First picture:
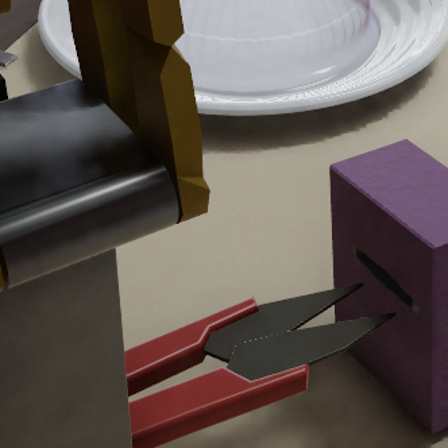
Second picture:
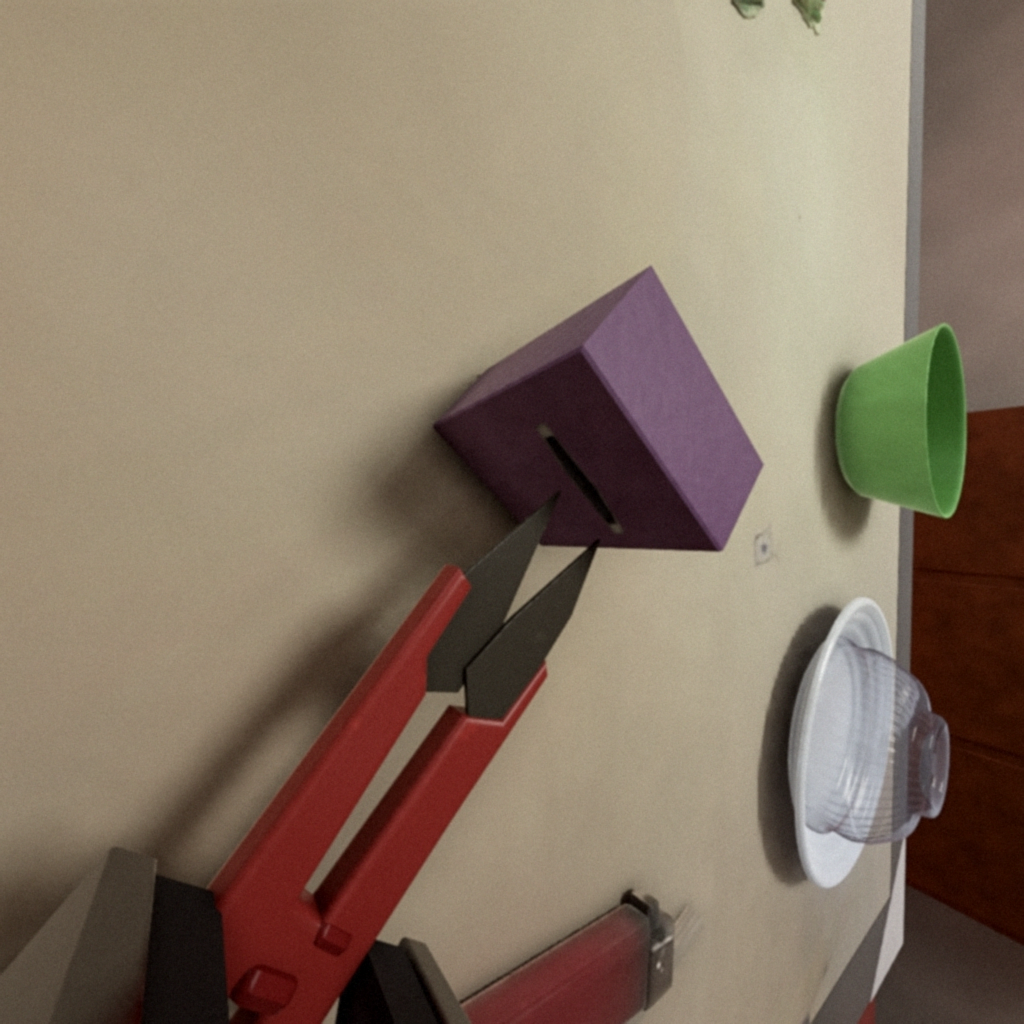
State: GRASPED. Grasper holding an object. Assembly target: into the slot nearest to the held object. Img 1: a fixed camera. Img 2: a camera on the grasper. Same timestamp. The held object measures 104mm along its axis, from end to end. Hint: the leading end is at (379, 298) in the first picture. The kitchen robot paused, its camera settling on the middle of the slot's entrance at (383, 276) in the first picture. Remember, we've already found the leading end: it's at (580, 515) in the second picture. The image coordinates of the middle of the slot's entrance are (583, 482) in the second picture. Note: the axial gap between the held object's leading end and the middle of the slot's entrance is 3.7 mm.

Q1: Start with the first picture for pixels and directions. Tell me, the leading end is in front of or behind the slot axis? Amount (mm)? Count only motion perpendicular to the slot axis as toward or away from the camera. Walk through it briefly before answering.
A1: The first picture: leading end at (379, 298), slot at (383, 276)
The second picture: leading end at (580, 515), slot at (583, 482)
Let g be the gap along the axis, d the offset away from the first picture's camera, and s the offset downward in the first picture
s ≈ 3.9 mm
In the first picture it looks 2.3 mm out along the axis: 0.89 g + 0.45 d = 2.3
In the second picture it looks 2.8 mm across the axis (right is positive): -0.98 d + 0.18 s = 2.8
Solving: g = 3.7 mm, d = -2.1 mm
=> In front, 2.1 mm

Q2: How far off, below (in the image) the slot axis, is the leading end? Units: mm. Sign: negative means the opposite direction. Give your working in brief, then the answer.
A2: Leading end at (379, 298), slot at (383, 276)
Gap along the axis ≈ 3.7 mm
Pushed straight in, it lands at (394, 292)
Its miss has a component of 19.0 px toward the bottom of the picture
Scale that way ≈ 4.92 px/mm
Offset = 19.0 / 4.92 = 3.9 mm
=> 3.9

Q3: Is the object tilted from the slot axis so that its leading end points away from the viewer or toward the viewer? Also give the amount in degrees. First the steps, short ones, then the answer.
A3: If it were straight, the object would be seen about 64° from end-on
It's seen about 65° from end-on
Its tail end leans 65 - 64 = 1° away from the viewer, so its leading end points toward the viewer
=> Toward, 1°
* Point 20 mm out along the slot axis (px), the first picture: (299, 309)
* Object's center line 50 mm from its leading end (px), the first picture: (150, 388)
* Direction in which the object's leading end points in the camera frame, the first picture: [0.83, -0.27, 0.48]
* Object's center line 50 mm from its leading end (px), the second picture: (383, 800)
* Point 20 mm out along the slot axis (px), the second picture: (518, 575)
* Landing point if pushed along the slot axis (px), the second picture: (590, 500)

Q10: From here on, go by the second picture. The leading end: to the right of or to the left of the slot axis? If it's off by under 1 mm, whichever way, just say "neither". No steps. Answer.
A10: Right

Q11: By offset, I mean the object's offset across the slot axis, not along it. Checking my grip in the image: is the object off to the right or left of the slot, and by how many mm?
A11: Right, 2.8 mm
